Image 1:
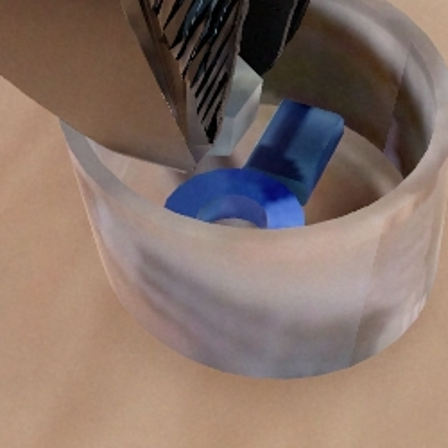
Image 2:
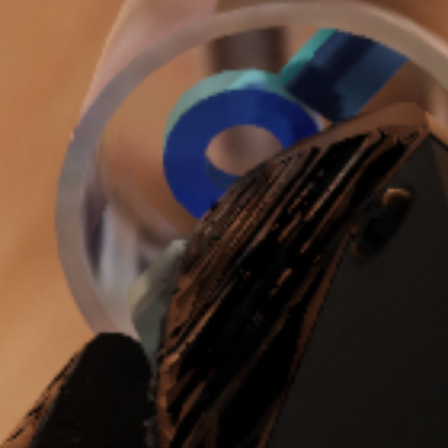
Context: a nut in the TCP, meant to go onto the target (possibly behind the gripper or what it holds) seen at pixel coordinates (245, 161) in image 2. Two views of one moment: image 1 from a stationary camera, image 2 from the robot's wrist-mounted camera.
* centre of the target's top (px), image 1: (232, 220)
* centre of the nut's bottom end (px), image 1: (192, 115)
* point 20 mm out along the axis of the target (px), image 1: (232, 88)
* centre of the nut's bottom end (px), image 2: (198, 297)
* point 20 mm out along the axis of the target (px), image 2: (254, 273)
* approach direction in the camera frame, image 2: [-0.07, -0.42, 0.91]
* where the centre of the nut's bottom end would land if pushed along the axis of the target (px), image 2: (194, 185)
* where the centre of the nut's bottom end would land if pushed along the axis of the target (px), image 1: (195, 246)
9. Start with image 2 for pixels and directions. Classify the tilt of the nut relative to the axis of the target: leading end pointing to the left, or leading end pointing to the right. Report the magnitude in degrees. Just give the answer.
left, 7°
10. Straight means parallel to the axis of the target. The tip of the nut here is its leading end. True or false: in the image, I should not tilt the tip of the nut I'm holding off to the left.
True
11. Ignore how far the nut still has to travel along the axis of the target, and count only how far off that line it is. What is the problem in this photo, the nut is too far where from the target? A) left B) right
A
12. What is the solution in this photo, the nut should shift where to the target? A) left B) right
B
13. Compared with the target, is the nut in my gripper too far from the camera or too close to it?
It's too far from the camera.
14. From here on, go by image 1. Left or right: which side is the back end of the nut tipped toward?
Right
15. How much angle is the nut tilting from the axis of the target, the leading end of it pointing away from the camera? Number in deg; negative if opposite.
-2
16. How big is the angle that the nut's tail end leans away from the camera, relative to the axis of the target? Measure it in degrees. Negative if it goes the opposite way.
2
